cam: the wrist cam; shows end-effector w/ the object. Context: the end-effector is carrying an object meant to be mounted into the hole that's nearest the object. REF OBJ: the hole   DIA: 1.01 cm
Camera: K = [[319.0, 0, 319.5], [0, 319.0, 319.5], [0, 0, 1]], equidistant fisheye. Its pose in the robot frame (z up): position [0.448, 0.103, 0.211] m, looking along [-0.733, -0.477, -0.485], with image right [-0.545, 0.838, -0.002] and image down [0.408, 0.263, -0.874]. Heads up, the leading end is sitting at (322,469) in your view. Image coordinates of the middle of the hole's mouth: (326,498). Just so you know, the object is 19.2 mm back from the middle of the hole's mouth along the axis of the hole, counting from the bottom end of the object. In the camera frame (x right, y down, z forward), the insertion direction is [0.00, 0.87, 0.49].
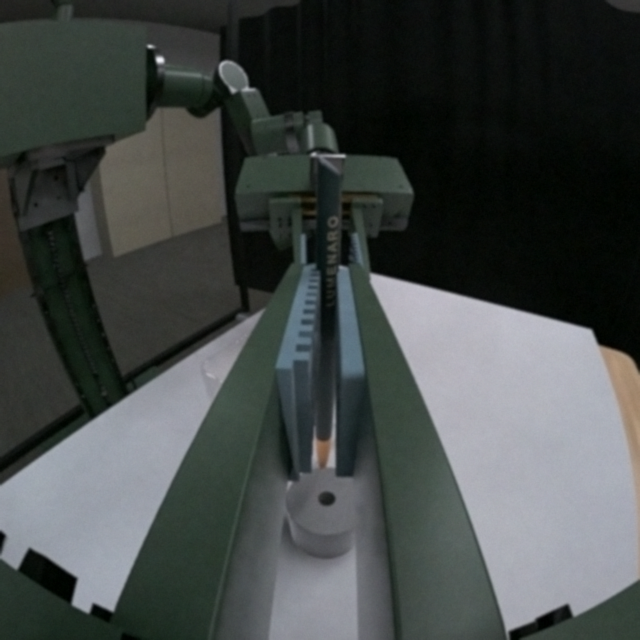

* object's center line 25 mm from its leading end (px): (323,450)
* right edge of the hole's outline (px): (335,498)
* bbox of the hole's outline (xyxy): [318, 491, 335, 506]
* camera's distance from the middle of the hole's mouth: 19.1 cm
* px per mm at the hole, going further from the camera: 1.5
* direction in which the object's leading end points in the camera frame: [0.00, 0.75, 0.66]
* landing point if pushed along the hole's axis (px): (322,487)
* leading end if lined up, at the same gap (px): (327,481)
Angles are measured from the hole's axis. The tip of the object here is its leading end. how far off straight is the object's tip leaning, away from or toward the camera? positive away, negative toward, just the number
+12°
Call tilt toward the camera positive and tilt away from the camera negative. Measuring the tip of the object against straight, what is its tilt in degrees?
-12°
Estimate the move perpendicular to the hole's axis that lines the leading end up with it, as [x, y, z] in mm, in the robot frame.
[5.2, 6.4, 0.0]
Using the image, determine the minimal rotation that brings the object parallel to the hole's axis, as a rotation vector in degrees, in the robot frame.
[7, -10, 0]
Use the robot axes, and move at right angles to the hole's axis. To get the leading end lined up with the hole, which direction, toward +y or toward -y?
+y
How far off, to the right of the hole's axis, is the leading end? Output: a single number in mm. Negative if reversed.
-2.7
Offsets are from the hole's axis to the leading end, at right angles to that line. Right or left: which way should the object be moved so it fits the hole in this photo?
right
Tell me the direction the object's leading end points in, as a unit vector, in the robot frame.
[-0.17, -0.12, -0.98]
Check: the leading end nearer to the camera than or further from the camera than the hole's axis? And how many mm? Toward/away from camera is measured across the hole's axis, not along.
7.8 mm further
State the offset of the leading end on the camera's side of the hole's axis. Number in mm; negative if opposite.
-7.8
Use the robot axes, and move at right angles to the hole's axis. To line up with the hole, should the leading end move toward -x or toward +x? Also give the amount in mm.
5.2 mm +x
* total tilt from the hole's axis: 12°
